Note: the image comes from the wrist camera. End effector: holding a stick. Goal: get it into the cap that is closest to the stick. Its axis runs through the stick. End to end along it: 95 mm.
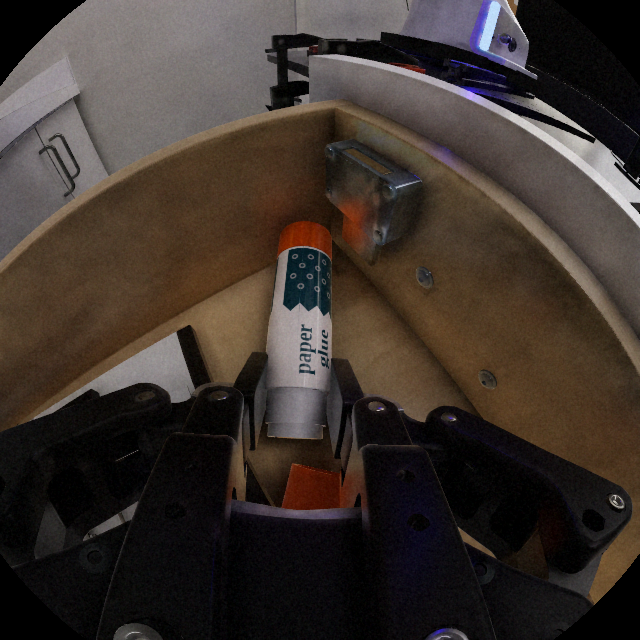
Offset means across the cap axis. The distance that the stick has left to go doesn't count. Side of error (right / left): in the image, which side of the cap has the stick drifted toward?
Left
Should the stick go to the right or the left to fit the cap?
It should go to the right.
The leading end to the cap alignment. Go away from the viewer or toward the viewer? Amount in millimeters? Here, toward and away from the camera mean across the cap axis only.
Hard to tell from this view: probably between 9.0 mm toward and 9.0 mm away. I'd look again from closer, or from another side.
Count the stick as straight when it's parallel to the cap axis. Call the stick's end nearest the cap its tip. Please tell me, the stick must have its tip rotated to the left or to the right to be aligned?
To the left.
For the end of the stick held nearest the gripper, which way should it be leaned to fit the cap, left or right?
right
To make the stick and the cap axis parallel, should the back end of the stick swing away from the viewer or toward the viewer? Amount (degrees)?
3 deg away
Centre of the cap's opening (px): (329, 472)
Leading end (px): (295, 438)
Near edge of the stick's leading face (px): (293, 437)
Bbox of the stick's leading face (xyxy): [267, 436, 322, 439]
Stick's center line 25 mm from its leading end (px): (297, 374)
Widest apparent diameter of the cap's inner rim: 66 px
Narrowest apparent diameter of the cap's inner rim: 3 px
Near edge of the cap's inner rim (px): (331, 474)
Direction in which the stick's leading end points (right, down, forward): [-0.02, 0.90, -0.44]
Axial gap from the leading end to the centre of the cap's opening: 9.7 mm
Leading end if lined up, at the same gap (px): (335, 447)
